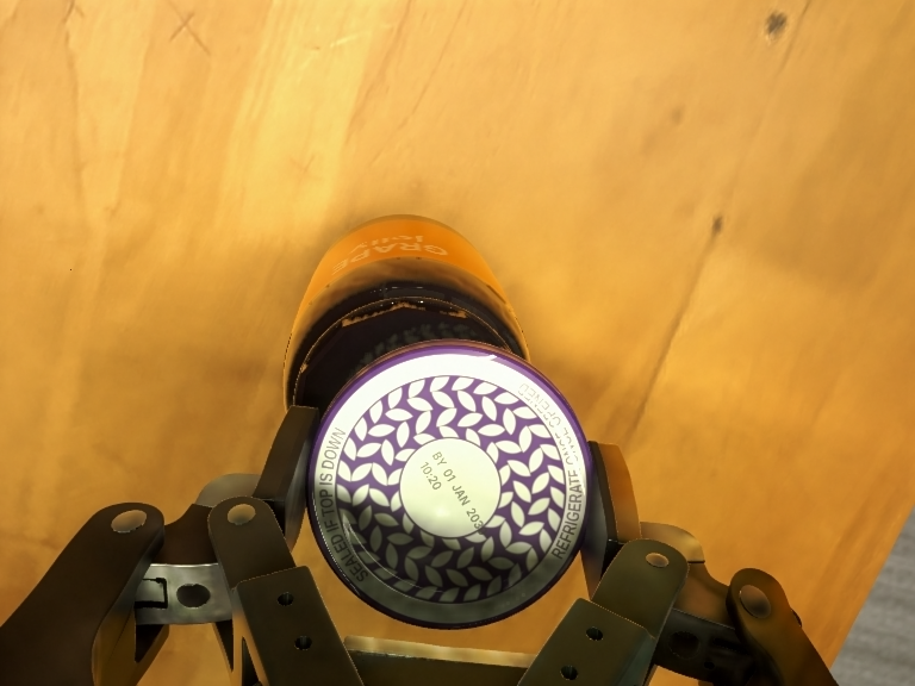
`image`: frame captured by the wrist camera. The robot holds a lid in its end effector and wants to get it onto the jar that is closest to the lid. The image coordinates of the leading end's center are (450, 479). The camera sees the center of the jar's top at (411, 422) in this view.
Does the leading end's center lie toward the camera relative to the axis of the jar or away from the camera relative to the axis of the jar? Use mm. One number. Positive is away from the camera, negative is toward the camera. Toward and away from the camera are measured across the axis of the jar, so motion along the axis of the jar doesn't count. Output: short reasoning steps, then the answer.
Leading end at (450, 479), jar at (411, 422)
Gap along the axis ≈ 15.9 mm
Pushed straight on, it lands at (445, 451)
Its miss has a component of 33.4 px away from the camera
Scale that way ≈ 3.63 px/mm
Offset = 33.4 / 3.63 = 9.2 mm
Answer: 9.2

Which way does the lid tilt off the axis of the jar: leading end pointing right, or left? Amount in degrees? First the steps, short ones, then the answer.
Leading end at (450, 479)
10 mm back along its center line: (450, 489)
If it were straight, that would be at (453, 499)
The difference has a component of 2.1 px left
At about 4.43 px/mm, that's 2.1 / 4.43 = 0.5 mm
Its rear end leans asin(0.5 / 10) = 3° that way, so its leading end points right
Answer: 3° right

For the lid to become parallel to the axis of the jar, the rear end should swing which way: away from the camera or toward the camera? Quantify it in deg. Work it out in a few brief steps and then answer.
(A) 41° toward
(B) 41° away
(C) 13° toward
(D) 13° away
Leading end at (450, 479)
10 mm back along its center line: (450, 489)
If it were straight, that would be at (453, 499)
The difference has a component of 9.0 px toward the camera
At about 3.99 px/mm, that's 9.0 / 3.99 = 2.3 mm
Its rear end leans asin(2.3 / 10) = 13° that way, so its leading end points away from the camera
Answer: D

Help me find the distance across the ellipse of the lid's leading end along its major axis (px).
282

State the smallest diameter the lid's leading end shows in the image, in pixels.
276

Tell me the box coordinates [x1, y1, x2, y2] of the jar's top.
[292, 308, 528, 527]

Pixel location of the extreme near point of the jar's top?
(396, 308)

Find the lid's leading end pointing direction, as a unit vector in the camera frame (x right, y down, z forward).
[-0.01, -0.07, 1.00]
